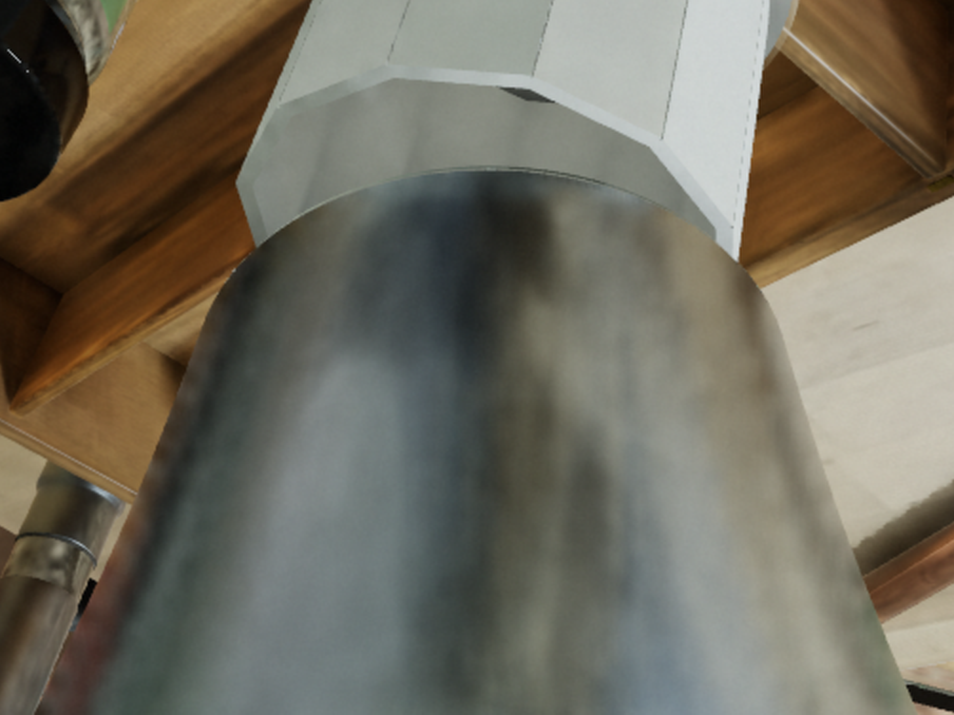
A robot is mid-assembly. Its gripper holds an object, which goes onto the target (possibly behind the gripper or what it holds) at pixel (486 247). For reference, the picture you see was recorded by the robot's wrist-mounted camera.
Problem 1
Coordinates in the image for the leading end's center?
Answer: [495, 392]
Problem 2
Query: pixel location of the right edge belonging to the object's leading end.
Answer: [776, 429]
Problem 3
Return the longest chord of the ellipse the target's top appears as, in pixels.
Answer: 507 px
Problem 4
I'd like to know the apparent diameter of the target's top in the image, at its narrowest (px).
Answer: 312 px
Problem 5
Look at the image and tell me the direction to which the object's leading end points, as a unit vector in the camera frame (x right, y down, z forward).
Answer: [-0.04, -0.62, 0.78]
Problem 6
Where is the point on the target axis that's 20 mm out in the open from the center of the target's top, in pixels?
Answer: [432, 449]
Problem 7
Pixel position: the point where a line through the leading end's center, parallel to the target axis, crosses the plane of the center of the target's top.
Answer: [519, 293]
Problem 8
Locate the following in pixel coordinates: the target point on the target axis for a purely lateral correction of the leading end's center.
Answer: [459, 346]
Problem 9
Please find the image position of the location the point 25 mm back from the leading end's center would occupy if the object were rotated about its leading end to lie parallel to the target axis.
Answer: [426, 678]
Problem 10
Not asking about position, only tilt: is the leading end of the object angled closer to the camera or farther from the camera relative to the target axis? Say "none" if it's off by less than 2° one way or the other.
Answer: farther
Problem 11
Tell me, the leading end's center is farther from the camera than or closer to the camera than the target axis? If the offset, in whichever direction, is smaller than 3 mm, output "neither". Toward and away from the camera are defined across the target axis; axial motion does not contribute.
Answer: farther
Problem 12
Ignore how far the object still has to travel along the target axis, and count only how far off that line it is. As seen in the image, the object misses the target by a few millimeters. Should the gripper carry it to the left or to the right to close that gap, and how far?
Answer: To the left, 4 mm
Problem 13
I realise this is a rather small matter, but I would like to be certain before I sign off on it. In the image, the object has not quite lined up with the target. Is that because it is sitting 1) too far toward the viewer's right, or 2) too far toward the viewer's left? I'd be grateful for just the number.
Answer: 1
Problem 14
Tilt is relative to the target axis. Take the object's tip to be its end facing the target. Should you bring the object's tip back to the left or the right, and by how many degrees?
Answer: The right, 8°
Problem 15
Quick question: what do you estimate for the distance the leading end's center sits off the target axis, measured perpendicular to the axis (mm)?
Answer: 6 mm
